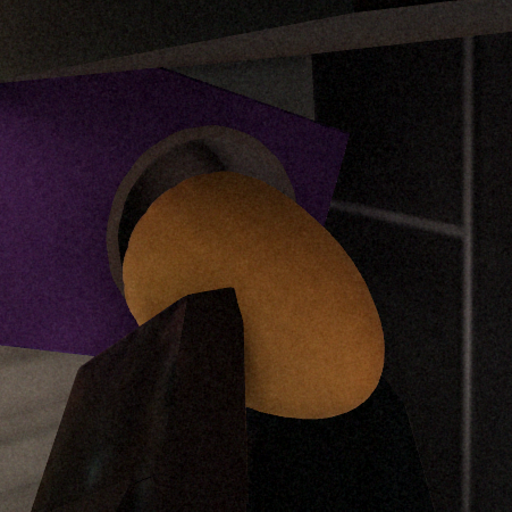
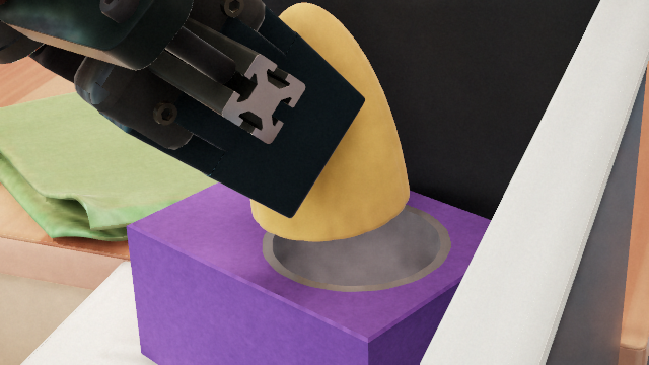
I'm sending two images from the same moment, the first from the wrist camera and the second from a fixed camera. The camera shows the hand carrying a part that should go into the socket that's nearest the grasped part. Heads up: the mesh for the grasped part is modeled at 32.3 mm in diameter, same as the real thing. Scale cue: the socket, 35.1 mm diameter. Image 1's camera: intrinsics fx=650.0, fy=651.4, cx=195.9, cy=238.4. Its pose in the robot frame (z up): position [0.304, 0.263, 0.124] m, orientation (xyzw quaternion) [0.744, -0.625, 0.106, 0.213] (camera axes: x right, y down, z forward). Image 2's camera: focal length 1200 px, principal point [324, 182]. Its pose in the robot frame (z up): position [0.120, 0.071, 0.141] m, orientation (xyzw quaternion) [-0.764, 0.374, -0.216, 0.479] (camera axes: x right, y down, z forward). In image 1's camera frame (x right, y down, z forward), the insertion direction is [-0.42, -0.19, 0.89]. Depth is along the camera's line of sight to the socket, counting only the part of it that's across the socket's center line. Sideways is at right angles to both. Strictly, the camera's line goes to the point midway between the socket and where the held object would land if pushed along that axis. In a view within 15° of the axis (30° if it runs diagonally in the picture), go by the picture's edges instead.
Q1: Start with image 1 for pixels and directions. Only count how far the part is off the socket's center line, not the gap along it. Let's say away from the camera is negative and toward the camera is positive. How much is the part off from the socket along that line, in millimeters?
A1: +2.1 mm
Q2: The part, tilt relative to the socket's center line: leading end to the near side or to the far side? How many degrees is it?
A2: far side, 1°
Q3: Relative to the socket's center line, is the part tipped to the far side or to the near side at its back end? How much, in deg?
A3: near side, 1°
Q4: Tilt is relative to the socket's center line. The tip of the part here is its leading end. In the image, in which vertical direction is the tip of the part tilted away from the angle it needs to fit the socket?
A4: Up
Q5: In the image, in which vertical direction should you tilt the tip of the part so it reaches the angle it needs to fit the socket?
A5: Down
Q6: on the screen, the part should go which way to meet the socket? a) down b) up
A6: b
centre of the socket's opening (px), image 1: [208, 233]
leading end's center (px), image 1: [214, 265]
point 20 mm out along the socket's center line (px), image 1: [264, 256]
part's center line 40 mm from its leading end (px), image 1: [348, 372]
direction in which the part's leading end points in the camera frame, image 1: [-0.36, -0.27, 0.89]
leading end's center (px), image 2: [330, 200]
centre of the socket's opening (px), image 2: [356, 241]
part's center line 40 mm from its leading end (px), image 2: [304, 19]
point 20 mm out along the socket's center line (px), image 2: [354, 155]
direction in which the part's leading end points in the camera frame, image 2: [0.12, 0.87, 0.49]
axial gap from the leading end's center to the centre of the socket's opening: 10.4 mm
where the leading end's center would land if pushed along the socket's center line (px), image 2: [332, 245]
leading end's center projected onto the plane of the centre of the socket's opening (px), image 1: [189, 252]
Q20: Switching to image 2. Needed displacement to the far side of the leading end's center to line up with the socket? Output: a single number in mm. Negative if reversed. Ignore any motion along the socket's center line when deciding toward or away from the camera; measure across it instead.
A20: 1.1
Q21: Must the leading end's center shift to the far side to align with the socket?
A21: yes
